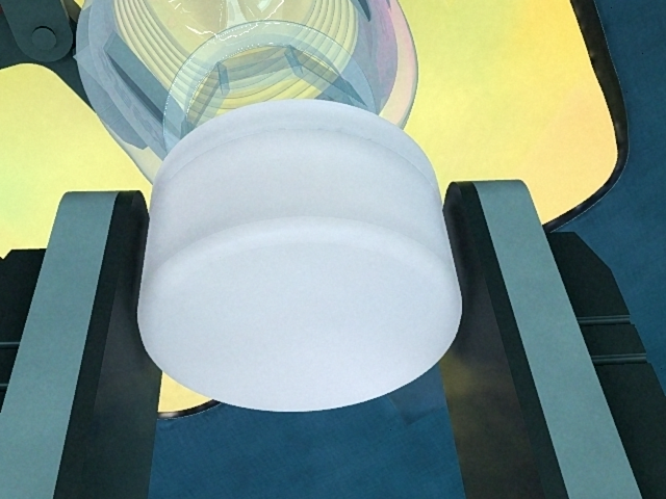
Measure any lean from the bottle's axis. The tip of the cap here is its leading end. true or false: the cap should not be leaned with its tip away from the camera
false
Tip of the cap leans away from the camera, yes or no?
No
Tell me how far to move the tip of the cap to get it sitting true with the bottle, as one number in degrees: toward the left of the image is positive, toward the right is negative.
10°
